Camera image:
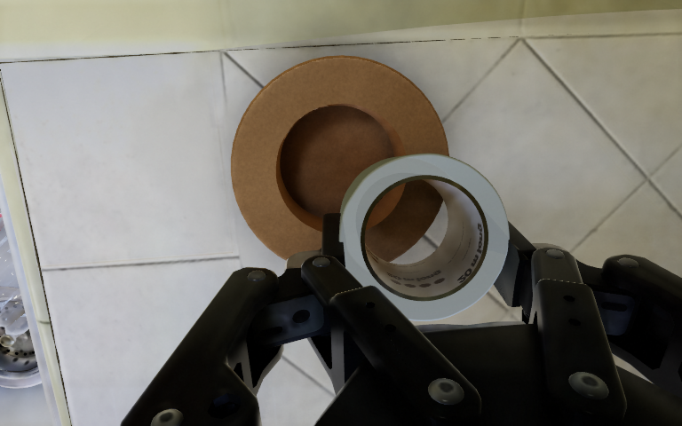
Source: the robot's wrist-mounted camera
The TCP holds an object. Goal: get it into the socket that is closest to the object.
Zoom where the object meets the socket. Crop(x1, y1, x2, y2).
crop(160, 0, 580, 420)
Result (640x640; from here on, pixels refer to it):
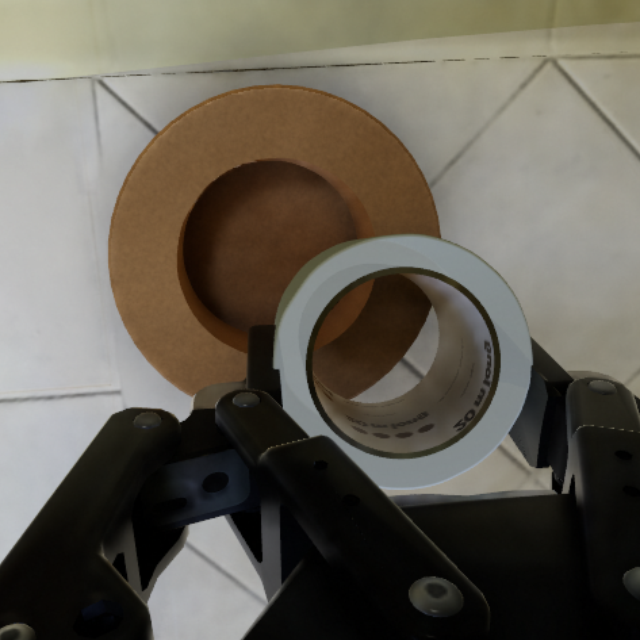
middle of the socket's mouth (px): (278, 261)
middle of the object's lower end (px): (370, 336)
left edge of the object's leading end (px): (273, 337)
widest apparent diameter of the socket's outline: 202 px
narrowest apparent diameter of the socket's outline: 198 px
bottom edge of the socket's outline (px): (278, 358)
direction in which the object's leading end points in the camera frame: [0.00, -0.11, 0.99]
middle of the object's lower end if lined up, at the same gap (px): (279, 264)
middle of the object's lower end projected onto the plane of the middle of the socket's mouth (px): (366, 332)
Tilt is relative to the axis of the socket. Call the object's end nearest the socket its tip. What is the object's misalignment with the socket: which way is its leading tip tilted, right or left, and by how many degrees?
Right, 5 degrees
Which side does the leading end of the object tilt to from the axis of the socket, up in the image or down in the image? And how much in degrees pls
7° down
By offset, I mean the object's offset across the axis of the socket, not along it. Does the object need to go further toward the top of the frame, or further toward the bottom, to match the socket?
Further toward the top
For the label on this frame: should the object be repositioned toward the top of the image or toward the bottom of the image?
Top
